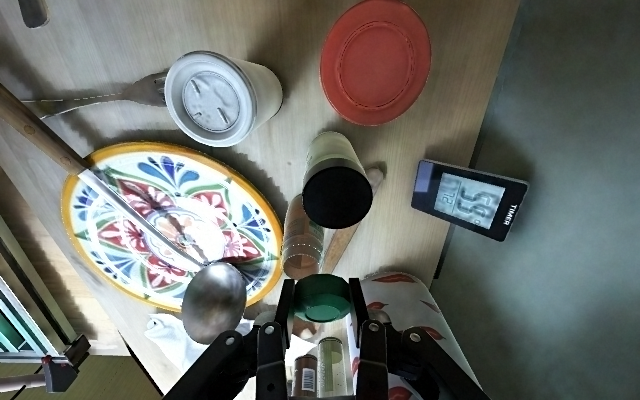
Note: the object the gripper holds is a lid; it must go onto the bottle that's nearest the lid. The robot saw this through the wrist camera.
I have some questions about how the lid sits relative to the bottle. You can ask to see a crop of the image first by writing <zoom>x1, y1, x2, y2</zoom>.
<zoom>230, 180, 380, 330</zoom>
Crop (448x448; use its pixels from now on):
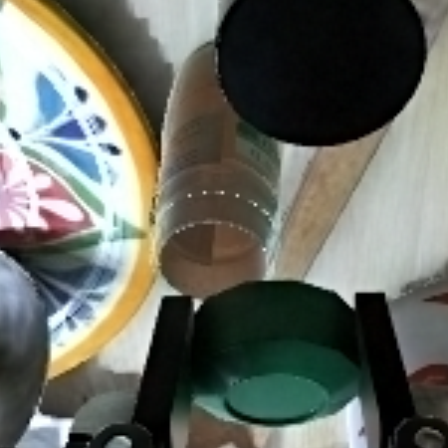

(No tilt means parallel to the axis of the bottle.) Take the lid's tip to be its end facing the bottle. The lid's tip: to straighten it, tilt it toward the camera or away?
Away, by 10°.

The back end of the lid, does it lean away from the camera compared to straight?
Yes

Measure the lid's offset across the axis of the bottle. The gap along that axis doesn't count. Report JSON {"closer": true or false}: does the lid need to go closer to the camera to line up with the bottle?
{"closer": false}
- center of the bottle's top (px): (213, 266)
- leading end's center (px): (273, 328)
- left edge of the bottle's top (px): (150, 264)
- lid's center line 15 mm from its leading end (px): (275, 390)
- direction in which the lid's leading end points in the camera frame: [-0.02, -0.61, 0.79]
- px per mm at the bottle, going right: 3.6
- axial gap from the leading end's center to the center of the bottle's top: 2.63 cm
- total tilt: 10 deg
